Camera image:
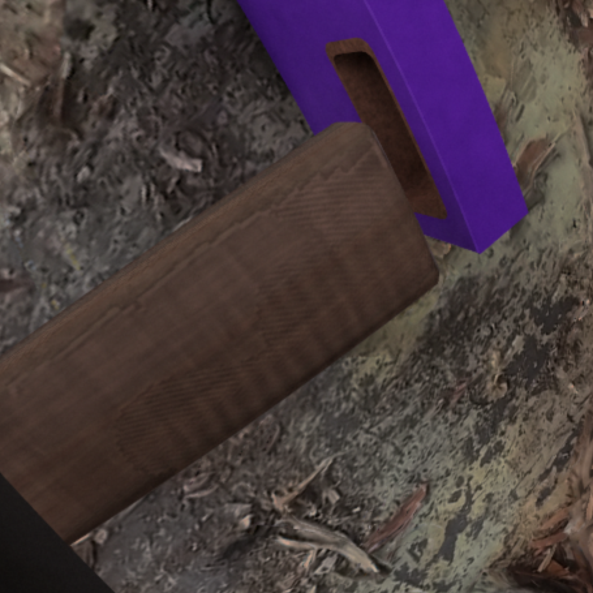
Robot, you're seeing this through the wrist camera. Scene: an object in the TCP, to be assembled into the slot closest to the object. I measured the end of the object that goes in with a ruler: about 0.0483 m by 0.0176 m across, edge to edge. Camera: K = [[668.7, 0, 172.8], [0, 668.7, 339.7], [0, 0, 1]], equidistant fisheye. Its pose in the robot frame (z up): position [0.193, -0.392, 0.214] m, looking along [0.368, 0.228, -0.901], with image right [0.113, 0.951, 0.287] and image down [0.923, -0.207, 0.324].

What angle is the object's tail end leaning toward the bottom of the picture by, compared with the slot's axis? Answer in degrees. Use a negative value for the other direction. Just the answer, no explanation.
-1
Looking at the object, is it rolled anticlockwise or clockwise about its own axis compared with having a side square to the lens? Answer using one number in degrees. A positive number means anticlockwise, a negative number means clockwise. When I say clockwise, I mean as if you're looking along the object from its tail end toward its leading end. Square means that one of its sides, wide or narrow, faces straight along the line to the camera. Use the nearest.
-24
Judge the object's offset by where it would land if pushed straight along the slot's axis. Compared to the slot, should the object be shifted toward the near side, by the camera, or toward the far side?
Toward the far side, 18 mm.
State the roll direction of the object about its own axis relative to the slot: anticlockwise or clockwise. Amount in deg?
Anticlockwise, 2°
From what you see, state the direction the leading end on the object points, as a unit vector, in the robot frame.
[-0.43, 0.90, 0.03]
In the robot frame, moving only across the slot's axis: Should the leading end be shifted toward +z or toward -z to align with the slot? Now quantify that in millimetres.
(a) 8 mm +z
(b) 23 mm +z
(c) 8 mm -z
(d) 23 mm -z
d
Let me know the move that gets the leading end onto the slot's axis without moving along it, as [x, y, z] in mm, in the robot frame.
[-6.2, -3.1, -23.3]
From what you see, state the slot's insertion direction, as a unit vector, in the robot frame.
[-0.44, 0.90, 0.00]
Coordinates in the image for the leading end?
[394, 199]
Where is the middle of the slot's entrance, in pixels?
[387, 131]
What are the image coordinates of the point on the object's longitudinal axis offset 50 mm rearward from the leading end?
[237, 311]
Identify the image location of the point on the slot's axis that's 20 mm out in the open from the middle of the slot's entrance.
[337, 167]
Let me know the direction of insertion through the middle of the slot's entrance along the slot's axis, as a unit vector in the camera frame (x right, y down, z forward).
[0.80, -0.60, 0.04]
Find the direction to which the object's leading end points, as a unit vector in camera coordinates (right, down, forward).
[0.82, -0.58, 0.02]
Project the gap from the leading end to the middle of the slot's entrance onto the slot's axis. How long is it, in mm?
20 mm
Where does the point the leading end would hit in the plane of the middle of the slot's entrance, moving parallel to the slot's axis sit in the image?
[447, 159]
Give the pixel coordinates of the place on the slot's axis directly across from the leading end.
[337, 167]
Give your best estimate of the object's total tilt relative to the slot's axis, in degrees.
2°
